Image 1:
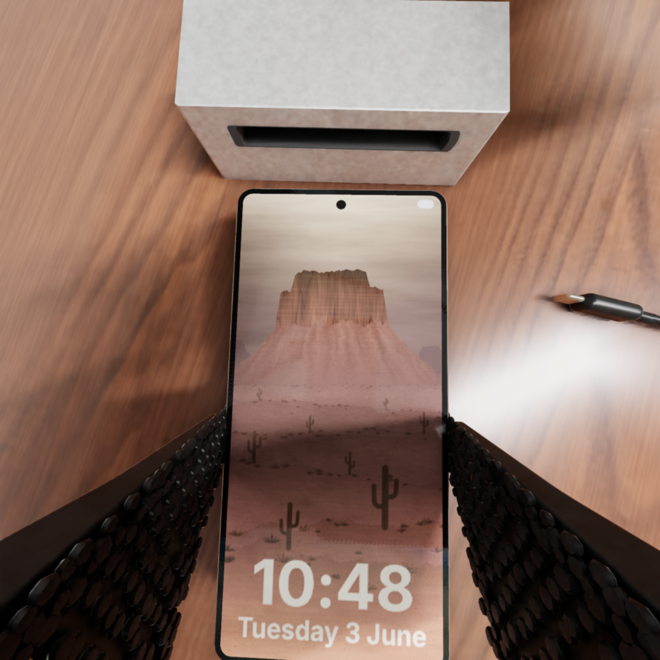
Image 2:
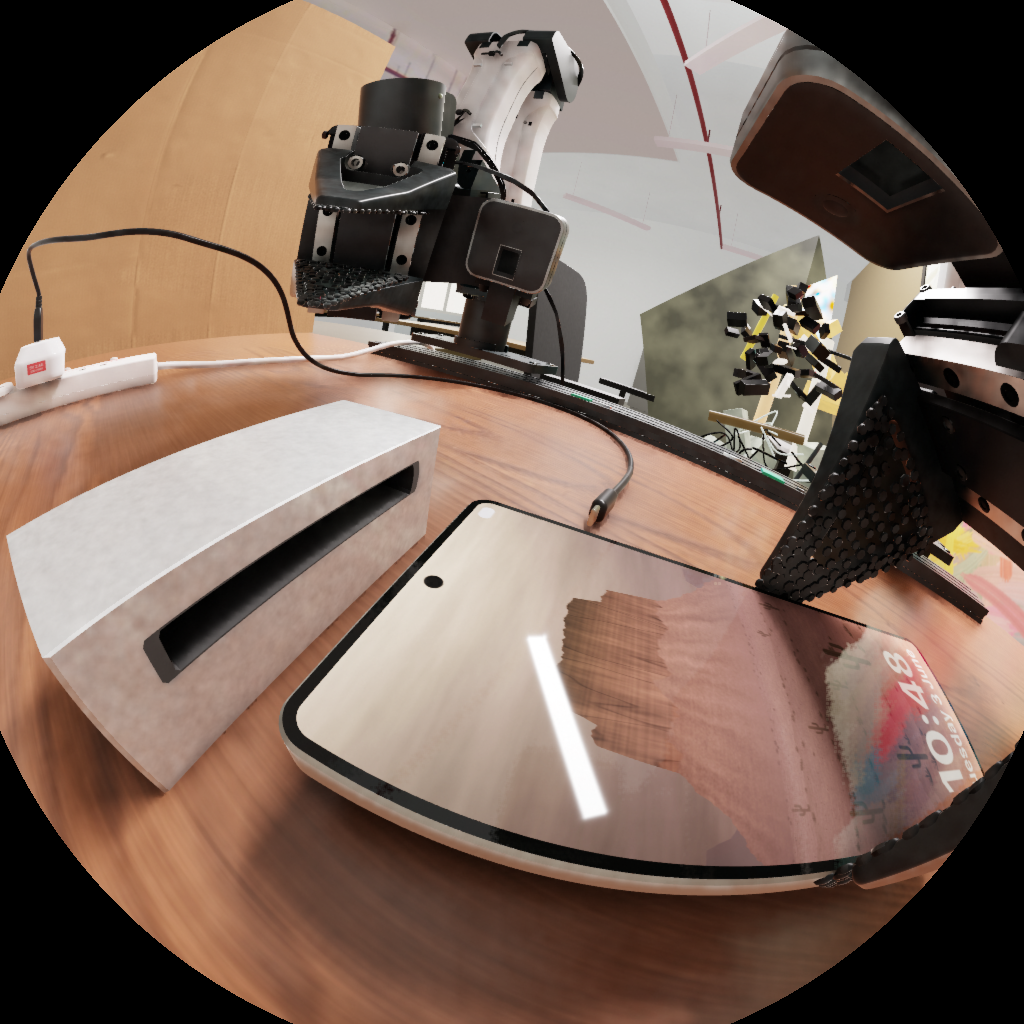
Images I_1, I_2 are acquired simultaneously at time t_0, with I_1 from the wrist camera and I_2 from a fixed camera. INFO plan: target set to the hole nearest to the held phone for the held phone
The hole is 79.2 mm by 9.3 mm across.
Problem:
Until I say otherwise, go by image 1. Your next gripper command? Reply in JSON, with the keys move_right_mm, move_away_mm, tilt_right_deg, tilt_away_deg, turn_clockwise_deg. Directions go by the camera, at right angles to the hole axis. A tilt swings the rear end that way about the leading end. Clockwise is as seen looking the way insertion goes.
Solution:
{"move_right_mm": -0.3, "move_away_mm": -2.3, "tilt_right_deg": -1, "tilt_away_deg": 0, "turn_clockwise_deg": 0}
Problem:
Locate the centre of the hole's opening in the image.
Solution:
[343, 139]
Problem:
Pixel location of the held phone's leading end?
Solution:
[341, 194]
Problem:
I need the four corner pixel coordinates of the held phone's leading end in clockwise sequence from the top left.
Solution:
[243, 186], [442, 189], [433, 201], [250, 199]
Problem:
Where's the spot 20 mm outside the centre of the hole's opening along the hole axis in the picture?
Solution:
[341, 189]
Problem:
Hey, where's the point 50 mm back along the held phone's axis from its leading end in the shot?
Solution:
[338, 324]
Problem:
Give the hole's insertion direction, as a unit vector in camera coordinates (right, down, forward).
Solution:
[0.04, -1.00, 0.07]
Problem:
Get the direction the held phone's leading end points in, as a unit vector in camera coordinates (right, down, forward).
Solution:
[0.03, -1.00, 0.07]
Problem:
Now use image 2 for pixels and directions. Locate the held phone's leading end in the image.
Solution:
[401, 585]
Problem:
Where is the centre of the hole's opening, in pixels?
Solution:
[320, 539]
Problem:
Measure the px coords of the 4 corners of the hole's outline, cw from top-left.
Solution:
[156, 633], [414, 463], [410, 493], [177, 673]
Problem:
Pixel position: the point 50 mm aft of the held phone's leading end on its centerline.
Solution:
[653, 674]
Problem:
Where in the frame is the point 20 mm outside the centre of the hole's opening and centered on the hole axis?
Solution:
[399, 576]
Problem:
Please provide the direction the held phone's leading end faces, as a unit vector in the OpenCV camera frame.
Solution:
[-0.94, -0.31, 0.16]
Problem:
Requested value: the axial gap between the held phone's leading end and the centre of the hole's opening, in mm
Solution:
20.4 mm
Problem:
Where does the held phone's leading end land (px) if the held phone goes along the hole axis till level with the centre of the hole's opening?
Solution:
[321, 547]
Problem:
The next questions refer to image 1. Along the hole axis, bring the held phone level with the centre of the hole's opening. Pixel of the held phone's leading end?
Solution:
[343, 143]
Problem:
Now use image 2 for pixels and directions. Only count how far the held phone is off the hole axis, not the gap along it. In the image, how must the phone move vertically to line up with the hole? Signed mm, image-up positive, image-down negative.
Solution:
+1.5 mm
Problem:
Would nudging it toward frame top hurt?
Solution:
No
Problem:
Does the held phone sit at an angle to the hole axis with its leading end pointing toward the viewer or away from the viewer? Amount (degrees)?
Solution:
0°
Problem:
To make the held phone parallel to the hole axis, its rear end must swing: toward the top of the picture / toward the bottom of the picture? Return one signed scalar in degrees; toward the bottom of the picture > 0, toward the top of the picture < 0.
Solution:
1
